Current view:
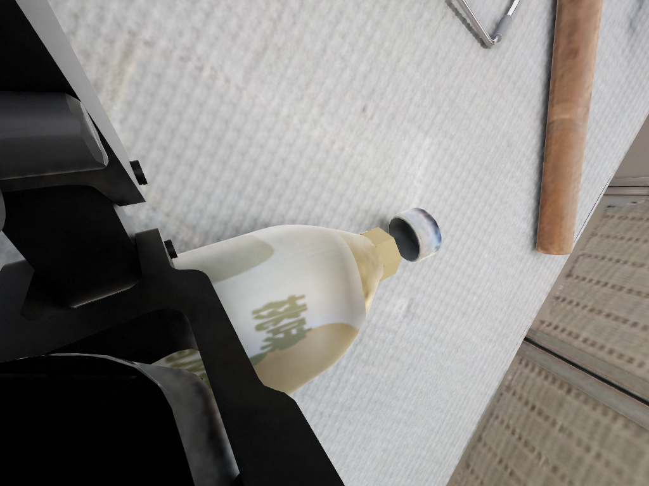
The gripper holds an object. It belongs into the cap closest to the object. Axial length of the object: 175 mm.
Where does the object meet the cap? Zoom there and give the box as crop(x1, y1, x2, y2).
crop(210, 140, 520, 450)
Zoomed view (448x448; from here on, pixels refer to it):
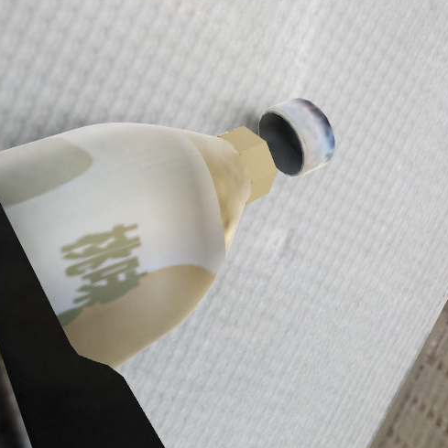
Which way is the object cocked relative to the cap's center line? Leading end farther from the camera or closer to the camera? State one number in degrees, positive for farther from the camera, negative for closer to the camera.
15
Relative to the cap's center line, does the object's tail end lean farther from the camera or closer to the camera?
closer
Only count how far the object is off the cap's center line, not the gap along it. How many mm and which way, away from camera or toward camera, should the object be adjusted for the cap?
15.8 mm away from the camera.
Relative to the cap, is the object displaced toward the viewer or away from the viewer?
Toward the viewer
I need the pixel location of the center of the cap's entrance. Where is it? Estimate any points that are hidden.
(279, 144)
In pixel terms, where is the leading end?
(247, 161)
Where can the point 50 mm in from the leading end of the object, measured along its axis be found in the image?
(141, 209)
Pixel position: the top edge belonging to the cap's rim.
(264, 113)
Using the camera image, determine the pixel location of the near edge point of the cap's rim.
(297, 136)
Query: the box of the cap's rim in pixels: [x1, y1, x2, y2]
[259, 112, 302, 174]
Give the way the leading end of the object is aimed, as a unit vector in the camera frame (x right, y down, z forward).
[0.83, -0.31, 0.45]
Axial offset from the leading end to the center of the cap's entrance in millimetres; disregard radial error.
25.7 mm
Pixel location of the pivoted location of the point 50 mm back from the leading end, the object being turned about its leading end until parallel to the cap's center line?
(133, 209)
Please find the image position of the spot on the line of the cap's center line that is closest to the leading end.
(232, 164)
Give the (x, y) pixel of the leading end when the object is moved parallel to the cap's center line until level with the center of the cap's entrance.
(298, 138)
